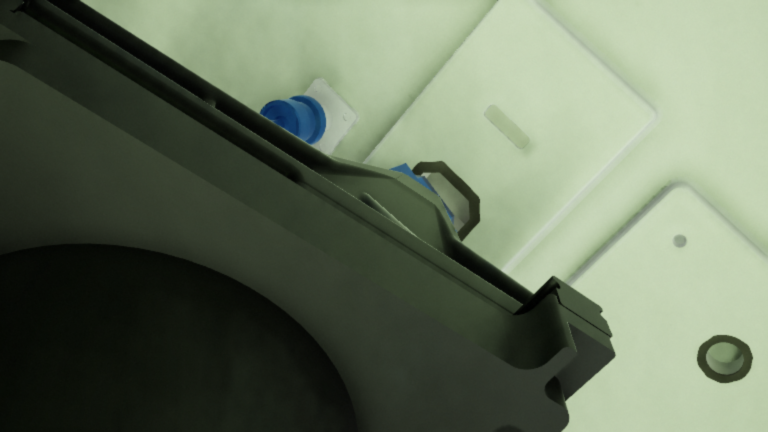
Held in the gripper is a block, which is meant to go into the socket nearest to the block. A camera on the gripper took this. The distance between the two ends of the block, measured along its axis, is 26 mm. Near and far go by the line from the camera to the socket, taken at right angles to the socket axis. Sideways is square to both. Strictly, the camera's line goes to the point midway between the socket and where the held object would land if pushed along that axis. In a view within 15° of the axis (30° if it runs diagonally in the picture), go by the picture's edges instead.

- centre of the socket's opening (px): (442, 199)
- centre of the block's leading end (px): (428, 205)
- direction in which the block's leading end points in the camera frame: [0.39, -0.18, 0.90]
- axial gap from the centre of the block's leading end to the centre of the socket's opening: 15.9 mm
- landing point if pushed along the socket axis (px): (447, 195)

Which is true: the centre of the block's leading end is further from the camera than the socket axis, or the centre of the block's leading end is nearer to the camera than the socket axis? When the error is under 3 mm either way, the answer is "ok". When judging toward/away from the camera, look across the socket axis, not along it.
ok

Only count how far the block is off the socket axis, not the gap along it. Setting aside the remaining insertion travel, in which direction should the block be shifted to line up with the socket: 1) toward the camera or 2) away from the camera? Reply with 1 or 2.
2

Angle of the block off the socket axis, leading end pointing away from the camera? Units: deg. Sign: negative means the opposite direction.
0

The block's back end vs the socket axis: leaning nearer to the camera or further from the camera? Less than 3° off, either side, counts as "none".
none
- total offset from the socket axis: 1.9 mm
